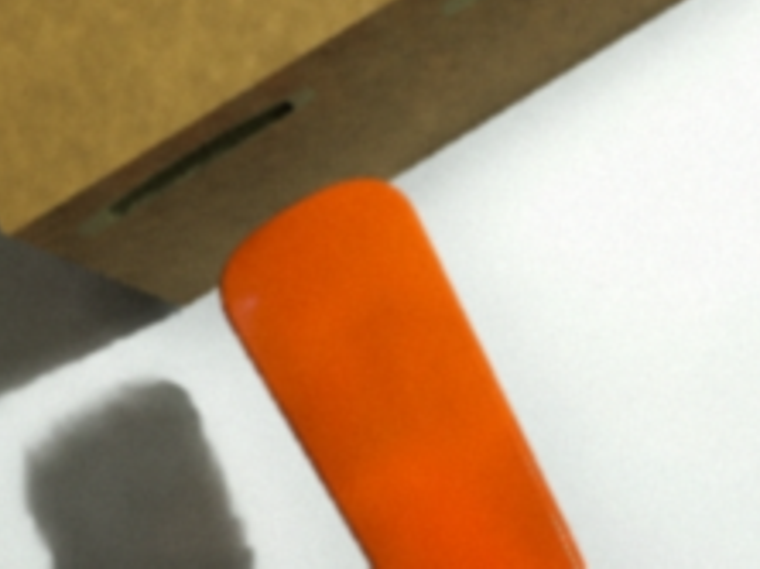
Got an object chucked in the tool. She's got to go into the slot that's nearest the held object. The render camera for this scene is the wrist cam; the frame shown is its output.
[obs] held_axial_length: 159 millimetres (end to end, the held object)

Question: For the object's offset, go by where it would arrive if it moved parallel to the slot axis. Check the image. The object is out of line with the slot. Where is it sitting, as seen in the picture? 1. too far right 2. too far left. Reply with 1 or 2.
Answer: 1
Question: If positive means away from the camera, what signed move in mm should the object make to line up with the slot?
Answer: -3.2 mm
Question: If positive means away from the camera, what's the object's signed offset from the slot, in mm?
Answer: +3.2 mm
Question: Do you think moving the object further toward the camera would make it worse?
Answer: No
